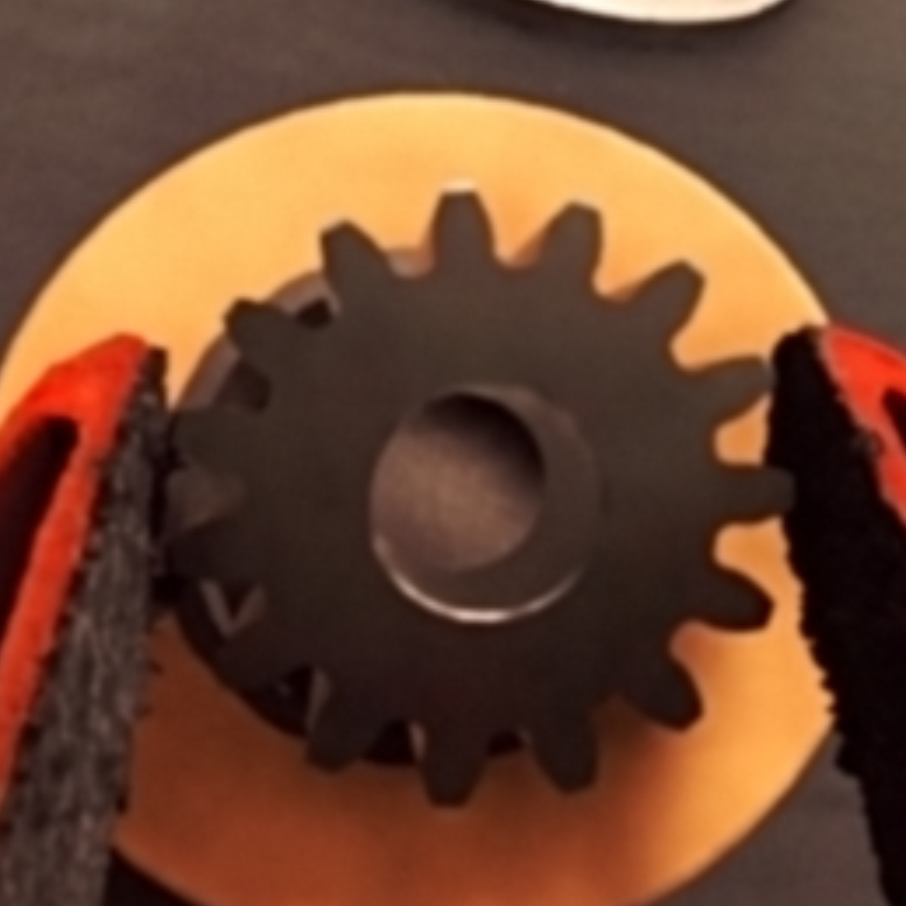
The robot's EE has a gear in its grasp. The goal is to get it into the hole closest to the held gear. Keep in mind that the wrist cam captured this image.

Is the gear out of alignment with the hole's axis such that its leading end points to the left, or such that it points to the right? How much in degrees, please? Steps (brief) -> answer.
Leading end at [455, 480]
20 mm back along its center line: [480, 496]
If it were straight, that would be at [457, 409]
The difference has a component of 20.8 px to the right
At about 14.56 px/mm, that's 20.8 / 14.56 = 1.4 mm
Its back end leans asin(1.4 / 20) = 4° that way, so its leading end points to the left
Answer: 4° left
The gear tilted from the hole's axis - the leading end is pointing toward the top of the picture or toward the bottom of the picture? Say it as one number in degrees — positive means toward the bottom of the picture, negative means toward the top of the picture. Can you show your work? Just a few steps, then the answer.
Leading end at [455, 480]
20 mm back along its center line: [480, 496]
If it were straight, that would be at [457, 409]
The difference has a component of 83.7 px toward the bottom of the picture
At about 13.75 px/mm, that's 83.7 / 13.75 = 6.1 mm
Its back end leans asin(6.1 / 20) = 18° that way, so its leading end points toward the top of the picture
Answer: -18
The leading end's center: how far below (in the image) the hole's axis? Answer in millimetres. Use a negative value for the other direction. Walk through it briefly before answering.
Leading end at [455, 480], hole at [421, 493]
Gap along the axis ≈ 8.3 mm
Pushed straight in, it lands at [454, 503]
Its miss has a component of 10.5 px toward the bottom of the picture
Scale that way ≈ 10.66 px/mm
Offset = 10.5 / 10.66 = 1.0 mm
Answer: +1.0
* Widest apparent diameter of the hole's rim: 476 px
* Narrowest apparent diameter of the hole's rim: 450 px
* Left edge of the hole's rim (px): [182, 493]
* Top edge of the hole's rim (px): [418, 275]
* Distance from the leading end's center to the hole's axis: 3.1 mm
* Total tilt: 18°
